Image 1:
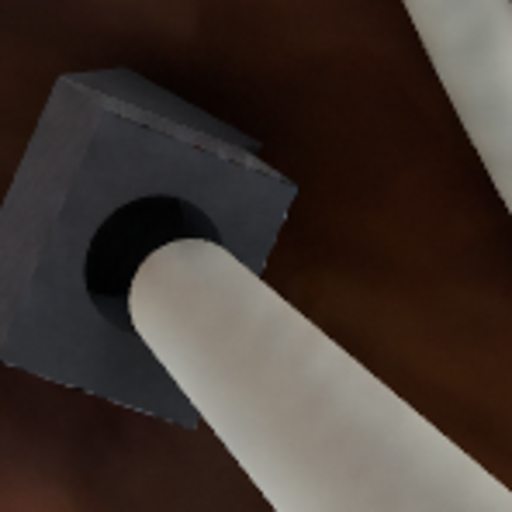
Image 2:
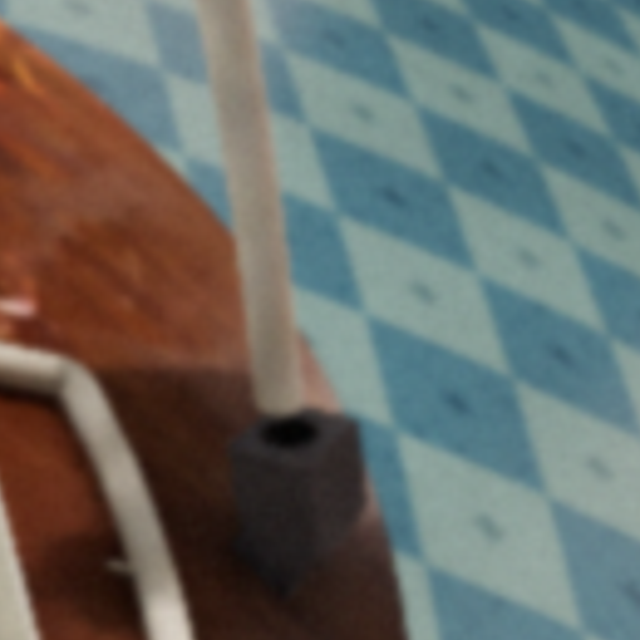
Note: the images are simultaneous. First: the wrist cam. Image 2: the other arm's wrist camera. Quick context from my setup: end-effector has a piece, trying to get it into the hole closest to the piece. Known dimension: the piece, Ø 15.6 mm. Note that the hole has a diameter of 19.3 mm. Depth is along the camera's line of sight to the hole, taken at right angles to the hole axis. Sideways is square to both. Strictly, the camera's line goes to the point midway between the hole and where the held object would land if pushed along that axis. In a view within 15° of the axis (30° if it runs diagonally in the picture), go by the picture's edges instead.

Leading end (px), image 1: x=188, y=298
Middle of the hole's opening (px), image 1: x=155, y=265
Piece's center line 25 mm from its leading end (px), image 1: x=221, y=331
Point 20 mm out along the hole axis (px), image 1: x=189, y=298
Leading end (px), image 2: x=279, y=402
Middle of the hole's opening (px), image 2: x=290, y=433
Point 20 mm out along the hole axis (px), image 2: x=281, y=378
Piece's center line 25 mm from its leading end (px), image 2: x=272, y=336
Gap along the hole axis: 9.9 mm
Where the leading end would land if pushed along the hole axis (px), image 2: x=284, y=429
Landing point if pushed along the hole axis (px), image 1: x=171, y=281
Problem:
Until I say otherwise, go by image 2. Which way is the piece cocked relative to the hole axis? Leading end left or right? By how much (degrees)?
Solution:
Left, 4°
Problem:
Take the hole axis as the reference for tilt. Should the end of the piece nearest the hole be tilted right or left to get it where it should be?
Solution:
right
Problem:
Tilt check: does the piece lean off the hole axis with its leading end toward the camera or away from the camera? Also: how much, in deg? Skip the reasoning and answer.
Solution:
Away, 4°
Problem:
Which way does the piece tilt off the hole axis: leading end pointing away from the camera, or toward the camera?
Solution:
Away
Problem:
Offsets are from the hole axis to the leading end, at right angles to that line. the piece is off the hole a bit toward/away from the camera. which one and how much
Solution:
away, 2.7 mm
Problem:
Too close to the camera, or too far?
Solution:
Too far.
